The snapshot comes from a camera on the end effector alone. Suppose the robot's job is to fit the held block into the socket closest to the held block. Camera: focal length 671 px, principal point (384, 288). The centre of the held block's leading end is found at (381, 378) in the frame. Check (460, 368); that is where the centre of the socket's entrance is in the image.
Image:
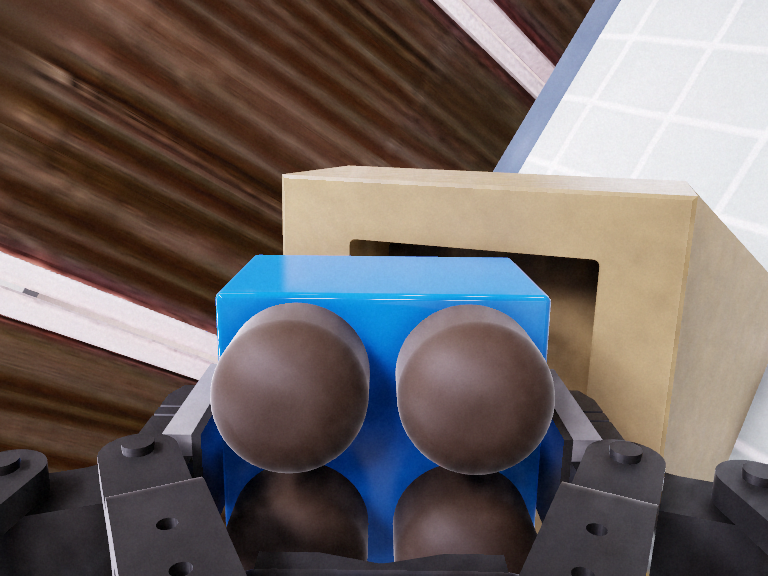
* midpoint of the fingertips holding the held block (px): (381, 409)
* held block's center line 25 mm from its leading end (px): (381, 420)
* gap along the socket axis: 1.39 cm
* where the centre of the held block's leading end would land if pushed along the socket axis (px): (399, 360)

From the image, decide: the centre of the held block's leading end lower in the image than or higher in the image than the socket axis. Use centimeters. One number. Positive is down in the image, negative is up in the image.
-0.02

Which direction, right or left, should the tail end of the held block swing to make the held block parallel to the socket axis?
left

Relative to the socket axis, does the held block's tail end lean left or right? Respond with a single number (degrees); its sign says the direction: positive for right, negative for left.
21
